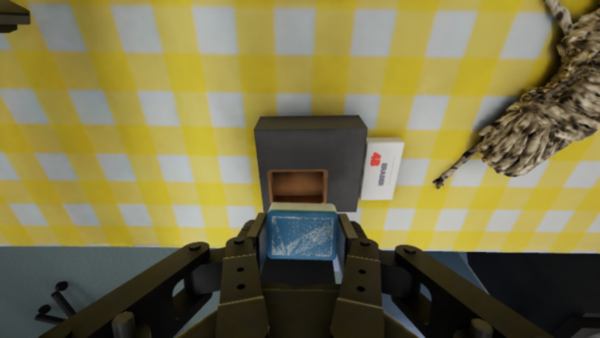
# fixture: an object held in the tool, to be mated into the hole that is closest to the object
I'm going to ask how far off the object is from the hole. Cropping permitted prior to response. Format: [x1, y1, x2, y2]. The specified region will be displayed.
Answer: [220, 130, 360, 270]
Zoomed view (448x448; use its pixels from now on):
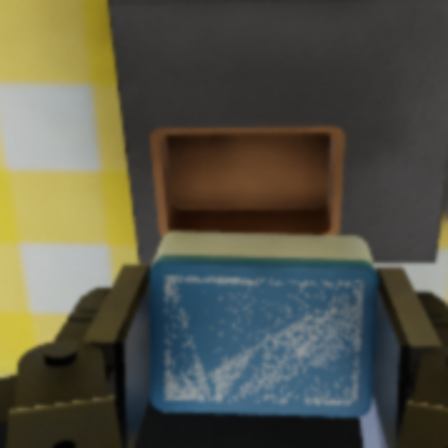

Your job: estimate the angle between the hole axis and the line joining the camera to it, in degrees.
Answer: 35°

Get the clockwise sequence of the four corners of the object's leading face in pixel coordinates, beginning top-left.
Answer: (164, 228), (365, 234), (358, 366), (164, 361)

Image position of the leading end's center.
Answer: (262, 299)

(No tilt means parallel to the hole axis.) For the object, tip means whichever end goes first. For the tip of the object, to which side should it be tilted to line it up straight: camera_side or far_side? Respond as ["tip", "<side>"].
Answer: ["tip", "camera_side"]

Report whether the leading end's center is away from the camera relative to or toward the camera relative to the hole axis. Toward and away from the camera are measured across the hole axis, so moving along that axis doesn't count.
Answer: away

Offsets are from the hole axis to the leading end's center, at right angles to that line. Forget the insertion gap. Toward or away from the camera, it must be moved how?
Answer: Toward the camera

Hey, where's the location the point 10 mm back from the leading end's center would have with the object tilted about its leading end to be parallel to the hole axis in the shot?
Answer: (263, 333)

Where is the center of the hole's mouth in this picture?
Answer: (248, 186)

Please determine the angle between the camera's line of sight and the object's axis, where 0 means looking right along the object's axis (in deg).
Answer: 25°

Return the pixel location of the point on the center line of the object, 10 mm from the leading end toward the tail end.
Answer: (262, 320)

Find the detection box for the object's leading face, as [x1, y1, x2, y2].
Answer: [164, 228, 365, 366]

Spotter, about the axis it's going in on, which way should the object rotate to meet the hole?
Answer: Counterclockwise

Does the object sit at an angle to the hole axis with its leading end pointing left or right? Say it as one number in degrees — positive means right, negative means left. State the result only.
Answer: 1

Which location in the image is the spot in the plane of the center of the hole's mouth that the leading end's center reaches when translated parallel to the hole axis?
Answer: (262, 192)

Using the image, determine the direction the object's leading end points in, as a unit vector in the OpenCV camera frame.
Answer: [0.02, -0.20, 0.98]
